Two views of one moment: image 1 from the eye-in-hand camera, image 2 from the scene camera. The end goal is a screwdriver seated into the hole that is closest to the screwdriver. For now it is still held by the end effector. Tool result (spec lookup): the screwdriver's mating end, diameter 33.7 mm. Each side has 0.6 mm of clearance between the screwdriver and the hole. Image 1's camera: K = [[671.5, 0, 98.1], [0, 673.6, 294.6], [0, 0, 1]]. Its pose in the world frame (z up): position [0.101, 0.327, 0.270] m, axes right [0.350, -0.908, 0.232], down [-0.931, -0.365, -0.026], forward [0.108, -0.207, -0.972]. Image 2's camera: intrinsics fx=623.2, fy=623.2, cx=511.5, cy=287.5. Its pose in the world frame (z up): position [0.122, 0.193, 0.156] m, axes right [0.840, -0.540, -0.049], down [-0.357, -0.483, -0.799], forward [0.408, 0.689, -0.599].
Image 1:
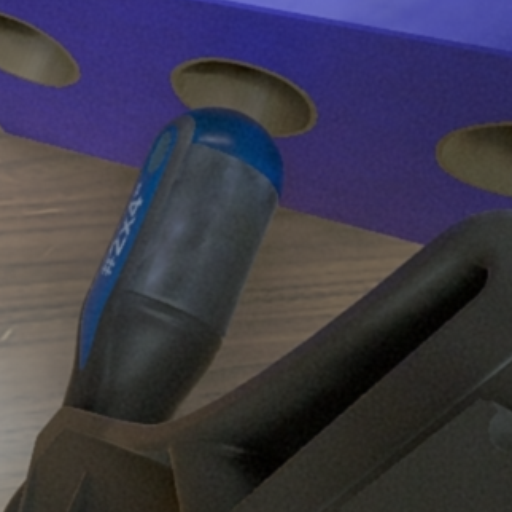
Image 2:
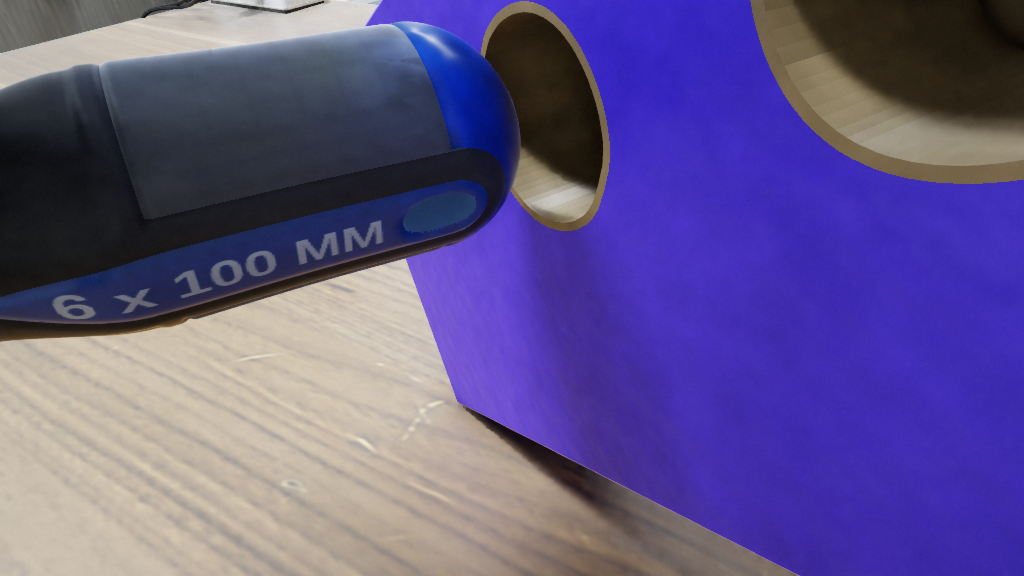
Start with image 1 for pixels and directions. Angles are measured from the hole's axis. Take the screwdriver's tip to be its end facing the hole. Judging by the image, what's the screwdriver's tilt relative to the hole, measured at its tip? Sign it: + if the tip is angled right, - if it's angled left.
2°

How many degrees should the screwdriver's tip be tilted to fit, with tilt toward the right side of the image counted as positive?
-2°

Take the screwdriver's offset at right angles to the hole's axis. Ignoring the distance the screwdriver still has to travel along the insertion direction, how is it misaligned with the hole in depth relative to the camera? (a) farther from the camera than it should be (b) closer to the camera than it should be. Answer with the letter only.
b

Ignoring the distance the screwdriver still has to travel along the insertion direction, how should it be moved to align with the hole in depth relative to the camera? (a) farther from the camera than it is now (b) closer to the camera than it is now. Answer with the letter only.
a

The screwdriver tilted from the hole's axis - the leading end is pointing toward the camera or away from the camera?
Away

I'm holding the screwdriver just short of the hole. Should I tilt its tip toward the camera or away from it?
Toward the camera.

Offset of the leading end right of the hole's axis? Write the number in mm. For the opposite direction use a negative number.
0
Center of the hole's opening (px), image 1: x=241, y=100
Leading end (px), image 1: x=235, y=121
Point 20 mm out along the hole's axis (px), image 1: x=215, y=173
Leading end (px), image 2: x=501, y=122
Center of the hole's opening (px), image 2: x=536, y=124
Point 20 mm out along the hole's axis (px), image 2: x=430, y=156
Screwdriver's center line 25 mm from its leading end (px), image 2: x=352, y=154
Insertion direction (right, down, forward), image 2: [0.84, -0.36, 0.41]
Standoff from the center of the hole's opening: 7 mm
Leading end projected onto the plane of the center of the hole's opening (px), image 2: x=534, y=112
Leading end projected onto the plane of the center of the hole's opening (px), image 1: x=244, y=98
